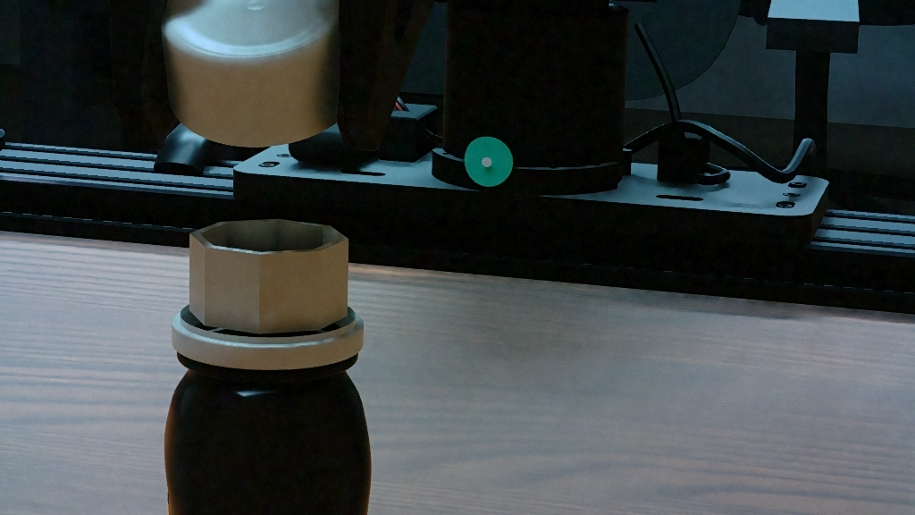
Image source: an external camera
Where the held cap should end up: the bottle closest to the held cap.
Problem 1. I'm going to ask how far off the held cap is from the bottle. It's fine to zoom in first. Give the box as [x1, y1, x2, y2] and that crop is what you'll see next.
[90, 0, 500, 410]
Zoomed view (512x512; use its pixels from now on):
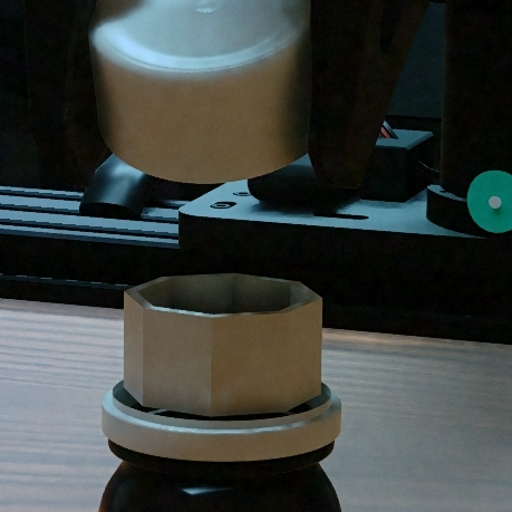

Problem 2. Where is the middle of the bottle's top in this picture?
[223, 294]

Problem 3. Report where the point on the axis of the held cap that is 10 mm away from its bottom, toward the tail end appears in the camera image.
[211, 43]

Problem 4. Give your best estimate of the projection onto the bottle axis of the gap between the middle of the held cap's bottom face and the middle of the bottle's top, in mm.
22

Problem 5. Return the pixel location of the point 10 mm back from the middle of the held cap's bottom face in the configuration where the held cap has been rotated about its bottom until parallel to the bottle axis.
[219, 29]

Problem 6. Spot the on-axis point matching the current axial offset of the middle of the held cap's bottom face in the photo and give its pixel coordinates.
[225, 116]

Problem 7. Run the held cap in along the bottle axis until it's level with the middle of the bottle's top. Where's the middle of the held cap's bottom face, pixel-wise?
[217, 285]

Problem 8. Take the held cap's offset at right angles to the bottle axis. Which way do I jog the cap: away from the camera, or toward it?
toward

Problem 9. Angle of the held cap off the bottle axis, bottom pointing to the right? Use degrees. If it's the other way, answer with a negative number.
6

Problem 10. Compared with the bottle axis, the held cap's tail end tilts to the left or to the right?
left

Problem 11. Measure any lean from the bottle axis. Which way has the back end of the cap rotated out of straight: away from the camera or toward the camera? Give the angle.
Toward the camera, 27°
